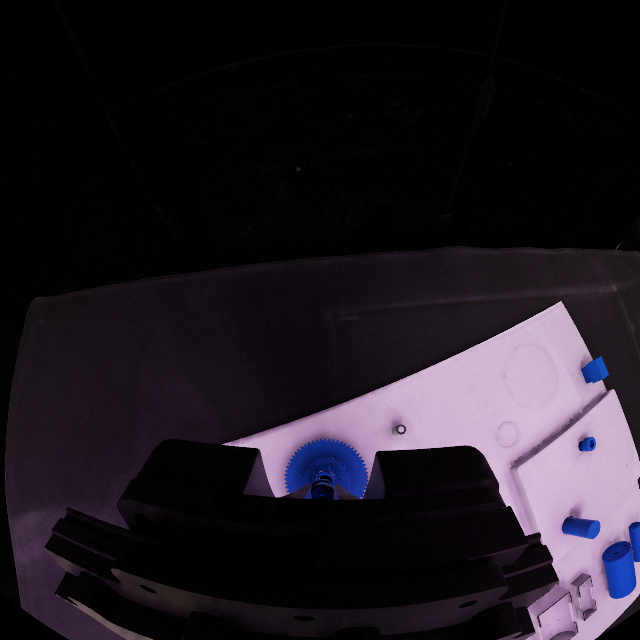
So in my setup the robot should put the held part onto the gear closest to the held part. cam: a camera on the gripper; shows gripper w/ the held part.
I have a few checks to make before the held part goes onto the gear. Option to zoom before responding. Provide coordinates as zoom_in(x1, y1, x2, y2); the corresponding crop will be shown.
zoom_in(280, 430, 380, 530)
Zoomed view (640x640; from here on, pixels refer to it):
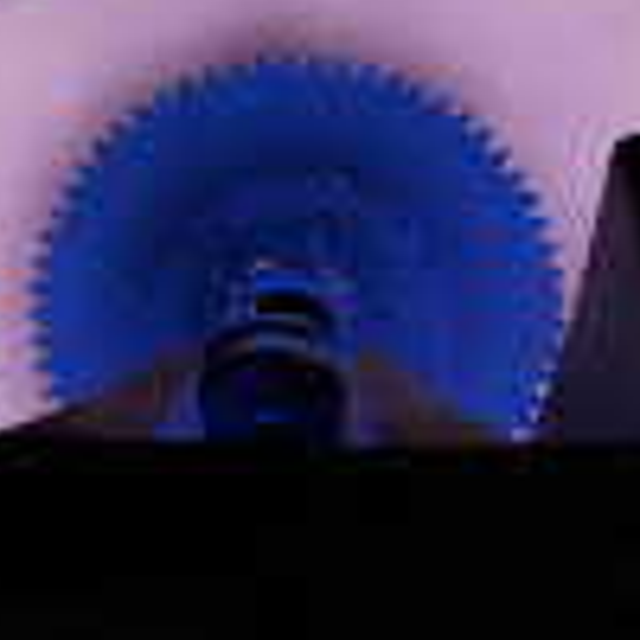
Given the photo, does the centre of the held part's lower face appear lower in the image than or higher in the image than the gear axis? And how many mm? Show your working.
Leading end at (273, 393), gear at (284, 337)
Gap along the axis ≈ 32.2 mm
Pushed straight on, it lands at (282, 357)
Its miss has a component of 19.6 px toward the bottom of the picture
Scale that way ≈ 9.56 px/mm
Offset = 19.6 / 9.56 = 2.1 mm
So: Lower, 2.1 mm
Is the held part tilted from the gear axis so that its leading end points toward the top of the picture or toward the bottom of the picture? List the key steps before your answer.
Leading end at (273, 393)
20 mm back along its center line: (268, 441)
If it were straight, that would be at (265, 422)
The difference has a component of 18.4 px toward the bottom of the picture
At about 12.6 px/mm, that's 18.4 / 12.6 = 1.5 mm
Its rear end leans asin(1.5 / 20) = 4° that way, so its leading end points toward the top of the picture
So: Up
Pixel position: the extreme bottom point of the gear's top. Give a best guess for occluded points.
(284, 410)
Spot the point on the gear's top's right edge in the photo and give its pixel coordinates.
(361, 336)
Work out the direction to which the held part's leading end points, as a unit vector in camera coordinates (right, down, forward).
[0.03, 0.34, 0.94]
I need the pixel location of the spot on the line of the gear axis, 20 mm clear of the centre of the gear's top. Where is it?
(279, 356)
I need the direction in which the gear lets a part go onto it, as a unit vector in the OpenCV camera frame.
[0.04, 0.41, 0.91]
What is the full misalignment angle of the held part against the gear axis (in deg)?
4°
